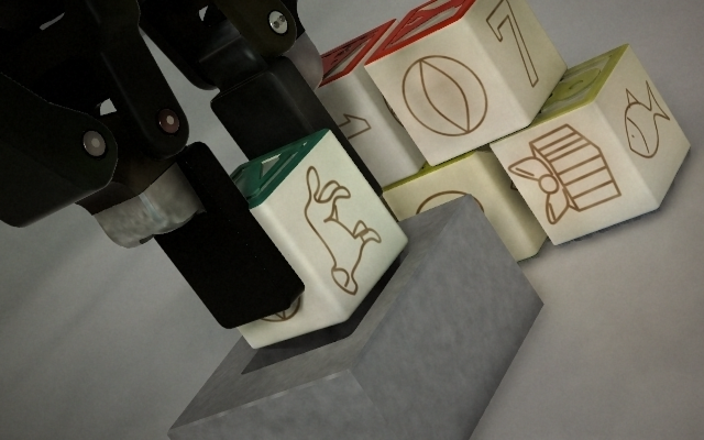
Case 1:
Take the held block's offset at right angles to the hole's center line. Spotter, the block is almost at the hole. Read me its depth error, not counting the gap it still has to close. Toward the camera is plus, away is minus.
-5.6 mm
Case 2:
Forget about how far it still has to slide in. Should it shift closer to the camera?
Yes
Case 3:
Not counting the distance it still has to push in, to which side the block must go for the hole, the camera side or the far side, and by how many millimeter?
To the camera side, 5.6 mm.
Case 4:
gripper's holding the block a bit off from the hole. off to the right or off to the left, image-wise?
to the right
